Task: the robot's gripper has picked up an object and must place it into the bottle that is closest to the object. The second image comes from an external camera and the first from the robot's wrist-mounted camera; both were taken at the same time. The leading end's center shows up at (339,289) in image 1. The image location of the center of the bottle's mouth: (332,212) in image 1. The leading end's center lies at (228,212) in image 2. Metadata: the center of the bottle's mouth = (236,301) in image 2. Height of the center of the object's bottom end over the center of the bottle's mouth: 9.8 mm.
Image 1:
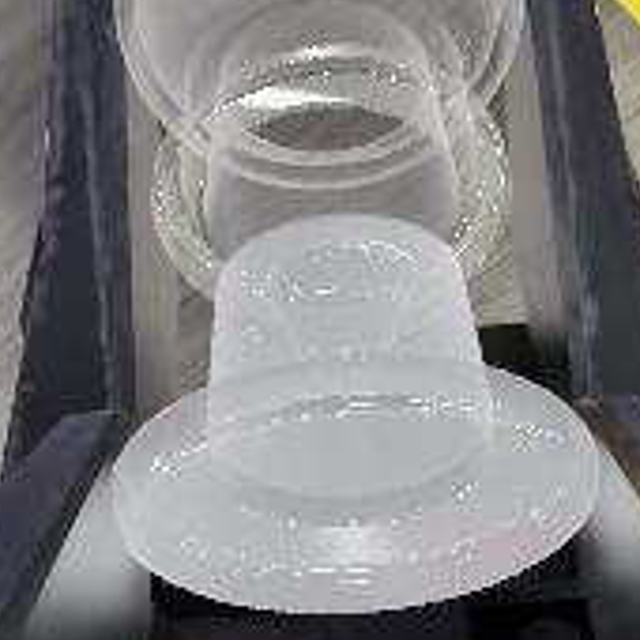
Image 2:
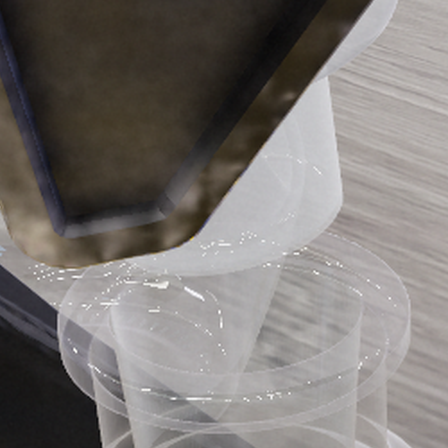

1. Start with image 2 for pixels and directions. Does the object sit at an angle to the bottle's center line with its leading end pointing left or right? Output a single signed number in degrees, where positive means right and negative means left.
9.3
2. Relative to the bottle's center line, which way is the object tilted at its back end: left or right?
left
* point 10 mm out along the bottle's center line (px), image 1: (337,290)
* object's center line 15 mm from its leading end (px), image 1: (351,441)
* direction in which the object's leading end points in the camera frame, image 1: [-0.09, -0.81, 0.58]
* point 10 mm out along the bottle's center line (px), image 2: (228,209)
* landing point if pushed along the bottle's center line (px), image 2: (235,302)
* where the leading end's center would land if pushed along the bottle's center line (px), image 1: (334,213)
